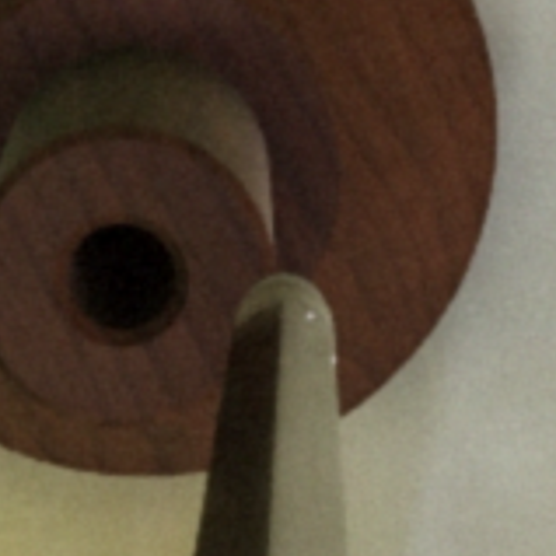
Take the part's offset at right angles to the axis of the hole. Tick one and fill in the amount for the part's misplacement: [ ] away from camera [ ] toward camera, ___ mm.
Toward camera, 2 mm

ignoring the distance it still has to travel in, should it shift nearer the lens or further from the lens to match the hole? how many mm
further from the lens, 2 mm

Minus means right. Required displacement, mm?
13 mm

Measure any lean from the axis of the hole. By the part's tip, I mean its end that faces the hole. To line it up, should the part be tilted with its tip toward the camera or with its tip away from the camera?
Tilt it 8° with its tip toward the camera.

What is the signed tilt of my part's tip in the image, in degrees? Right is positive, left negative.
2°

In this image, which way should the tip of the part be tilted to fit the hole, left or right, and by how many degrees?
Left, 2 degrees

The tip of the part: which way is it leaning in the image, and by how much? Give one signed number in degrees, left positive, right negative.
-2°
